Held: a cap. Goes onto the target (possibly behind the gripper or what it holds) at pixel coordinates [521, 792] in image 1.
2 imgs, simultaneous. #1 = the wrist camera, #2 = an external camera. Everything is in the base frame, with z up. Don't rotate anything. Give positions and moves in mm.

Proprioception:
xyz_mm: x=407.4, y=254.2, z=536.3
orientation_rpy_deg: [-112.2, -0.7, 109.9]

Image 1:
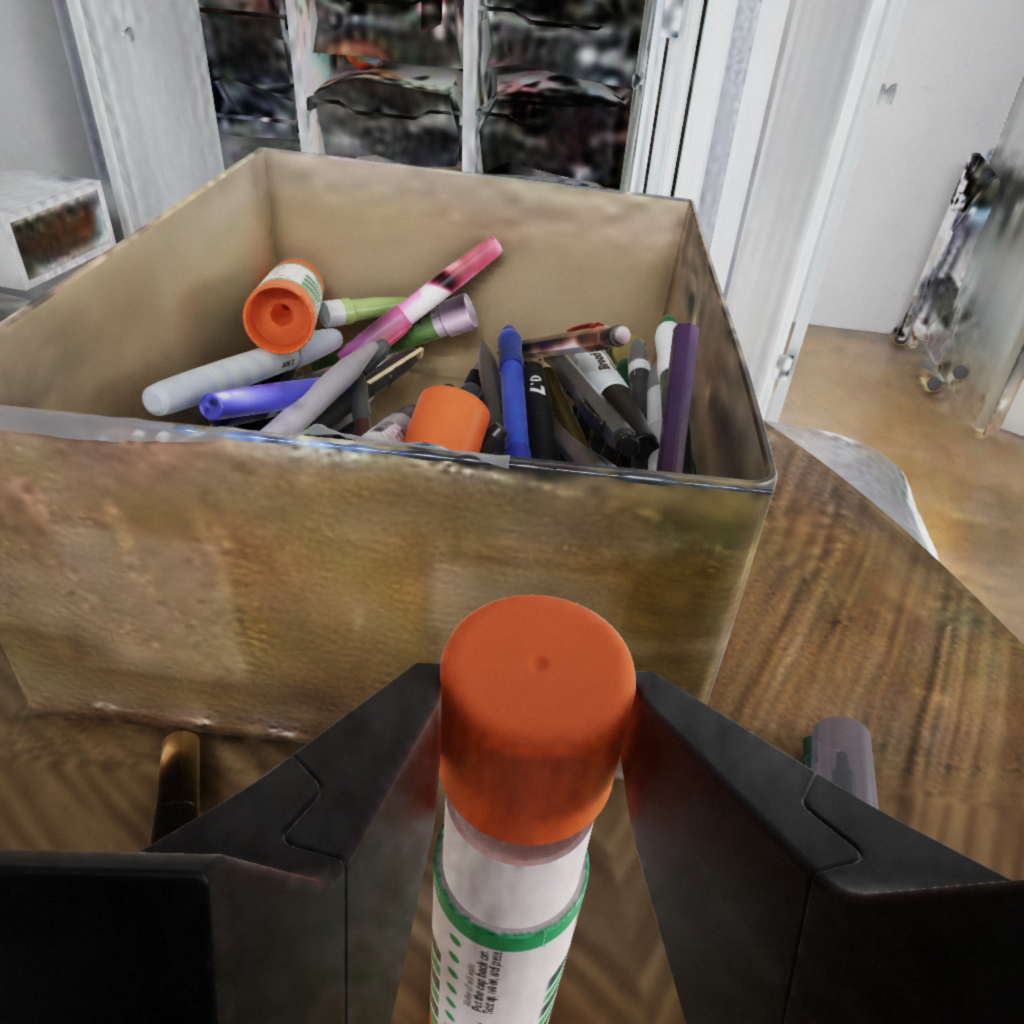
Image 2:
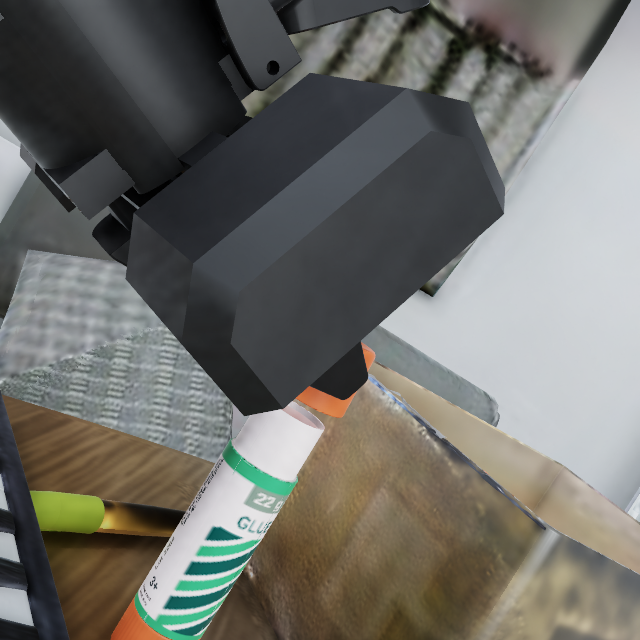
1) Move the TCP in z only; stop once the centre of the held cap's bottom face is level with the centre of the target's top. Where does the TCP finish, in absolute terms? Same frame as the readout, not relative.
x=407.4, y=254.2, z=530.7
